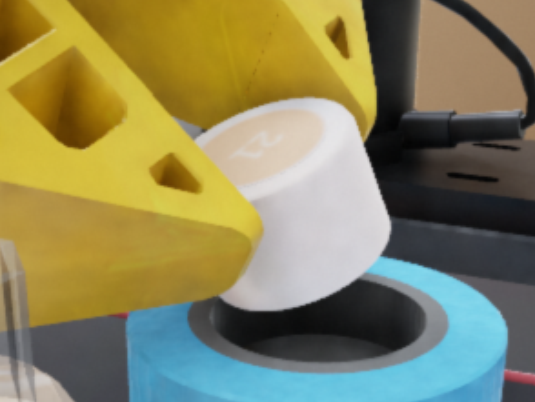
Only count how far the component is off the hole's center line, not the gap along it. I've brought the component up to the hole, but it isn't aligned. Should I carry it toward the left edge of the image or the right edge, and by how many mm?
The right edge, 3.0 mm

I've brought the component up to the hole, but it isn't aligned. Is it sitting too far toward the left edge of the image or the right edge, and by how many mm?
The left edge, 3.0 mm

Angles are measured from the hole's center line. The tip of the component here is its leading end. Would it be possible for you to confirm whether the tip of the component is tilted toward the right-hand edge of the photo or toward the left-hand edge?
It is tilted toward the right-hand edge.

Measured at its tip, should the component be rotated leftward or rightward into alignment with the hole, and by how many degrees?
Leftward, 20°

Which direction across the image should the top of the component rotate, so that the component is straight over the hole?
Right

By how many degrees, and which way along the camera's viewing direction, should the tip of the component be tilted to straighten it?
15° toward the camera

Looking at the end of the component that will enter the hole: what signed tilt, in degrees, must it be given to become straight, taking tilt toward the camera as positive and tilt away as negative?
15°
